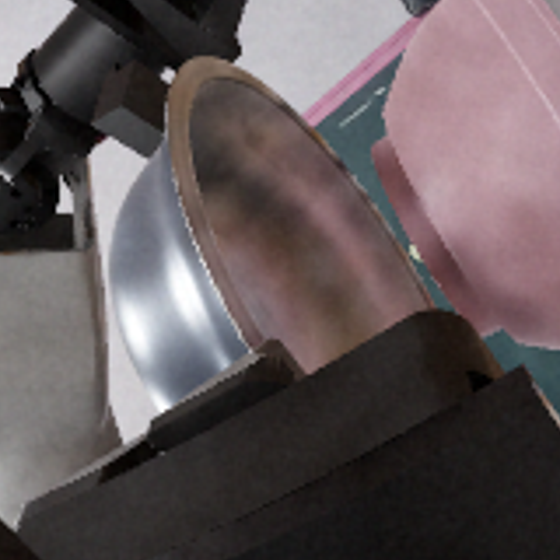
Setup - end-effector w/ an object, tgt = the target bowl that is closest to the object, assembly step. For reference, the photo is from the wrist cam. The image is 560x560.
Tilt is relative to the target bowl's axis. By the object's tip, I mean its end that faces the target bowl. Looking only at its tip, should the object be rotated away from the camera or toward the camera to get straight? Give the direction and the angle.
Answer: Away from the camera, 5°
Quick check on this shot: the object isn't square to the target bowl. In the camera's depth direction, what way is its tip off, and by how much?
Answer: Toward the camera, 5°
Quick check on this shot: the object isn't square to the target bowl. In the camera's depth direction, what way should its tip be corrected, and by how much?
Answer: Away from the camera, 5°
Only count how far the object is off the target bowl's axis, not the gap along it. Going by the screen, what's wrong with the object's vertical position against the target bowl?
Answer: It's high
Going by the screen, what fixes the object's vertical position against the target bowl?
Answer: Bring it lower
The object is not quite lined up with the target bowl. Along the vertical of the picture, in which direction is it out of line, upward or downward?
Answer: Upward
